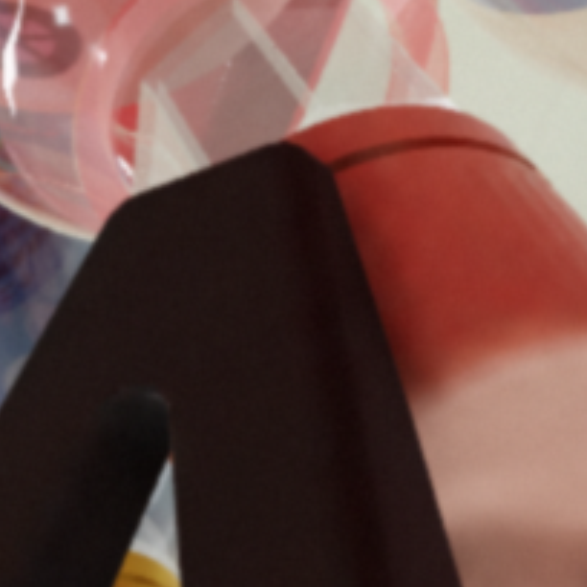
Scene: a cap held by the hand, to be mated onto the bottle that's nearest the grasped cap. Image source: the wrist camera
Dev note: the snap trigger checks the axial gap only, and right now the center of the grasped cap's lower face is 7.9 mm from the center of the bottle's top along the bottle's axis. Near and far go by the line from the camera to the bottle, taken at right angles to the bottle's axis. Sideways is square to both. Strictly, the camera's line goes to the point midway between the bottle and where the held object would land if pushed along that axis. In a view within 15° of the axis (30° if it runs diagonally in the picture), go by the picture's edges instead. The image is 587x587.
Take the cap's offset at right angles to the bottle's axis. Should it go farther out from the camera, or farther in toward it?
Farther out from the camera, 3.8 mm.
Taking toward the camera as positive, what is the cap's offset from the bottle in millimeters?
3.8 mm
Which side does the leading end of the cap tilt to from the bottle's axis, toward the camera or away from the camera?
toward
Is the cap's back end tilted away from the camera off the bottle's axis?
yes
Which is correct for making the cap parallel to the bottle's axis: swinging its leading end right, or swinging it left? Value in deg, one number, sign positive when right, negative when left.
1
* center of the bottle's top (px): (357, 244)
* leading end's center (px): (343, 301)
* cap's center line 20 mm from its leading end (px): (496, 522)
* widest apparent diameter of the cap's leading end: 458 px
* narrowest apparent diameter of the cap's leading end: 305 px
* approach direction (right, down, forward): [-0.33, -0.58, 0.74]
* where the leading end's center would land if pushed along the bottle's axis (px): (300, 234)
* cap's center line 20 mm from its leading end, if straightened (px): (481, 511)
